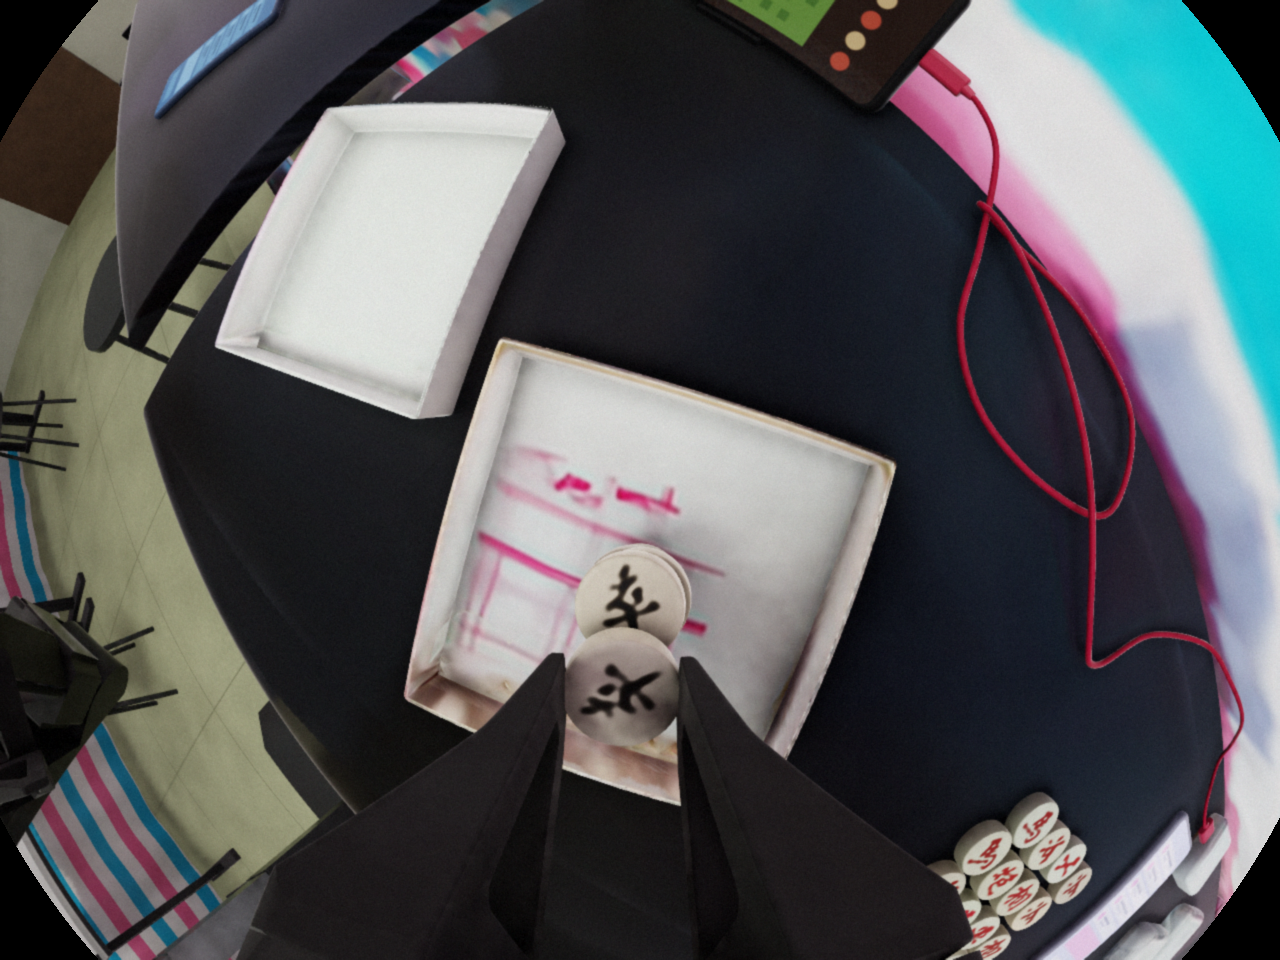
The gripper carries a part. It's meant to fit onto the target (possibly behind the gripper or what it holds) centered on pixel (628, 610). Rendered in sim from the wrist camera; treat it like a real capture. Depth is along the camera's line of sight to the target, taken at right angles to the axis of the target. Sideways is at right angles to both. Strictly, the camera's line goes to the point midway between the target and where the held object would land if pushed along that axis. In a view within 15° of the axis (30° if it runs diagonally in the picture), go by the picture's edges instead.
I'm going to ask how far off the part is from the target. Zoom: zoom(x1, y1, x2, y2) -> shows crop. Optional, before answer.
zoom(400, 520, 800, 920)
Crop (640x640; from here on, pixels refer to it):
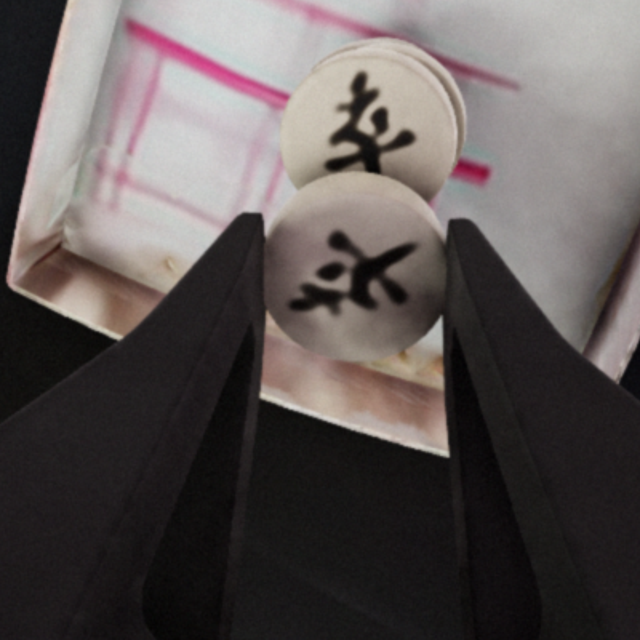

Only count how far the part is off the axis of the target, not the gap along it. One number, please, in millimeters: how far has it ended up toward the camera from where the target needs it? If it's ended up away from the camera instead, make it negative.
-15.5 mm

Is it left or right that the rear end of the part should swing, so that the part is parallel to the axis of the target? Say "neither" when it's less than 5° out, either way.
left

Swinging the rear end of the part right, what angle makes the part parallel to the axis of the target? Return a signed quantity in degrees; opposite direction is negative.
-6
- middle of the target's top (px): (365, 144)
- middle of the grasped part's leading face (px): (356, 253)
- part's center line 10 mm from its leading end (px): (354, 281)
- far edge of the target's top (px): (334, 221)
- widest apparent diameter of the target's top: 179 px
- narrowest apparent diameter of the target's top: 169 px
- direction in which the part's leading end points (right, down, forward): [-0.01, 0.00, 1.00]
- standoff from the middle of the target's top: 3.0 mm
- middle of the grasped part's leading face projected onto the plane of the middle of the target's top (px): (358, 246)
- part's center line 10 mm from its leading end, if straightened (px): (346, 280)
